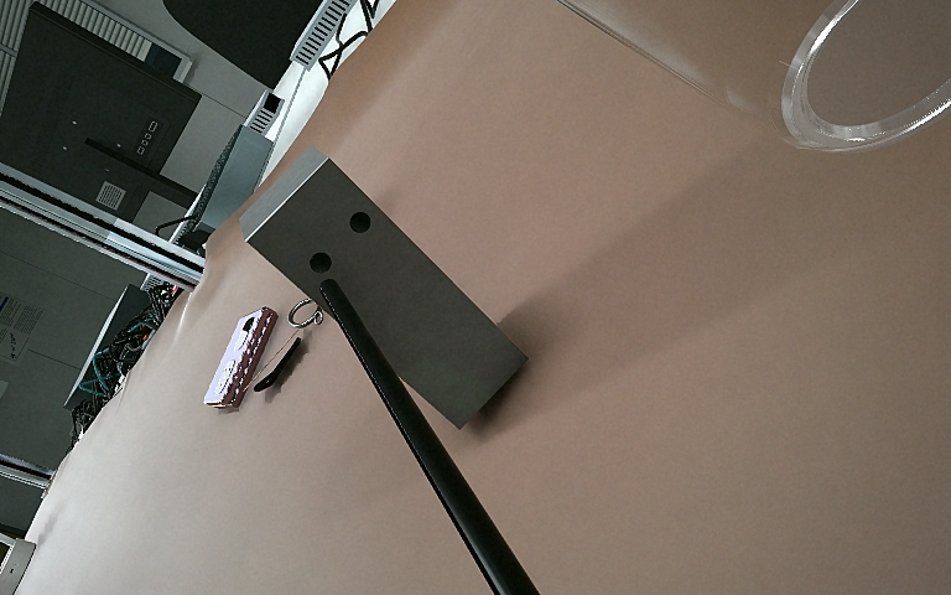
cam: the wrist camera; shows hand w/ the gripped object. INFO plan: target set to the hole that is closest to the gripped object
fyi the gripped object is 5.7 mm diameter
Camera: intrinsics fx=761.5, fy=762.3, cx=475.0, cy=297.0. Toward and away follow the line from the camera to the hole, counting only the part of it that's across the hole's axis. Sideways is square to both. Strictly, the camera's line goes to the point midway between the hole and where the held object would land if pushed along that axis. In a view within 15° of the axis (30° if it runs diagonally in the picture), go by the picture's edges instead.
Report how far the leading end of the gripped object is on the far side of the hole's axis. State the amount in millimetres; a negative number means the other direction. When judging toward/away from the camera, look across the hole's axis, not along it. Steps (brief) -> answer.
Leading end at [329, 288], hole at [320, 262]
Gap along the axis ≈ 26.3 mm
Pushed straight in, it lands at [316, 267]
Its miss has a component of 2.0 px to the far side
Scale that way ≈ 2.98 px/mm
Offset = 2.0 / 2.98 = 0.7 mm
Answer: 0.7
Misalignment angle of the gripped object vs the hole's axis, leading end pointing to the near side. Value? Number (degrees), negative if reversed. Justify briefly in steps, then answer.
If it were straight, the gripped object would be seen about 17° from end-on
It's seen about 24° from end-on
Its back end leans 24 - 17 = 7° to the far side, so its leading end points to the near side
Answer: 7
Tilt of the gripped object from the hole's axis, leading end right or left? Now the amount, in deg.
0 degrees
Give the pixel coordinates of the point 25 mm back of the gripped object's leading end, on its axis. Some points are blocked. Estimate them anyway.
[348, 320]
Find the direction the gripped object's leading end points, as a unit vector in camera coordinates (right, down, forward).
[-0.38, -0.36, 0.86]
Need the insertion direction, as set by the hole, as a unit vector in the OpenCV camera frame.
[-0.33, -0.27, 0.91]
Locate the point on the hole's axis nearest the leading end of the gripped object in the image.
[333, 283]
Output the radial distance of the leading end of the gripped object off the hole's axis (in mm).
2.0
